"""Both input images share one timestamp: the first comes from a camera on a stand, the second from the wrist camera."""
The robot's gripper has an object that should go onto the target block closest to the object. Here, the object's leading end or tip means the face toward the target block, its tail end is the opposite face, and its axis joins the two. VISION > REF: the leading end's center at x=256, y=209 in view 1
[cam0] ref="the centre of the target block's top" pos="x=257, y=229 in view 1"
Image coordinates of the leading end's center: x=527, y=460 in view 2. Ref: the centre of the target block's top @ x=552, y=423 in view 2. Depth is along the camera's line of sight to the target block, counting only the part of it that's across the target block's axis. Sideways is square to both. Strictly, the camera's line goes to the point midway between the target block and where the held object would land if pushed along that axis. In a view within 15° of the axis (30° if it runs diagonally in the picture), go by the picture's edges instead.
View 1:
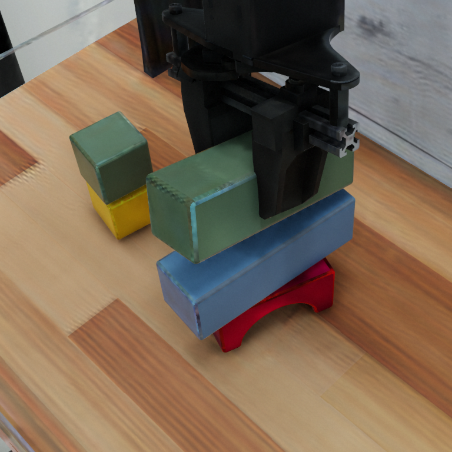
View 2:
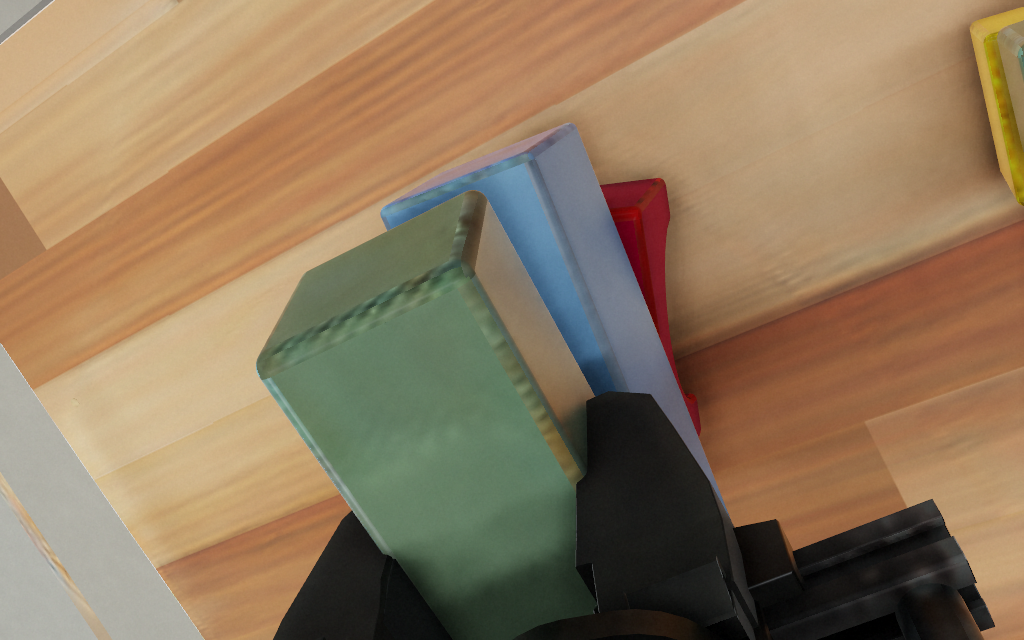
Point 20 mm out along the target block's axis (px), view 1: x=254, y=198
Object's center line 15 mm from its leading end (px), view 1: x=254, y=178
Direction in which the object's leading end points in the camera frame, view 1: [0.06, 0.83, 0.55]
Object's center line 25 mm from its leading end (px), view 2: x=524, y=562
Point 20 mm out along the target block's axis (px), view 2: x=517, y=480
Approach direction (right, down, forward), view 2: [0.30, -0.34, 0.89]
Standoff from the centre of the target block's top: 13 mm
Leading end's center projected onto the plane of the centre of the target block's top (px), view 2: x=550, y=423
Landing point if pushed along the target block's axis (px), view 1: x=257, y=229
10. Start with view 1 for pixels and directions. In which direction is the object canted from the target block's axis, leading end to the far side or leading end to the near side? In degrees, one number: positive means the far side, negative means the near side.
-16
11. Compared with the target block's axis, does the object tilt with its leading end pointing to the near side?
Yes
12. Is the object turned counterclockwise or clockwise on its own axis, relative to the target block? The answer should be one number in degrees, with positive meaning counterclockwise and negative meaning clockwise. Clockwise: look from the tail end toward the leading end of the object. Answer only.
2
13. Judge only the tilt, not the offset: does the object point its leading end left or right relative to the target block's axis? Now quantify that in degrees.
Left, 1°
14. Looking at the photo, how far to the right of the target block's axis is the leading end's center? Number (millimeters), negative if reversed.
0
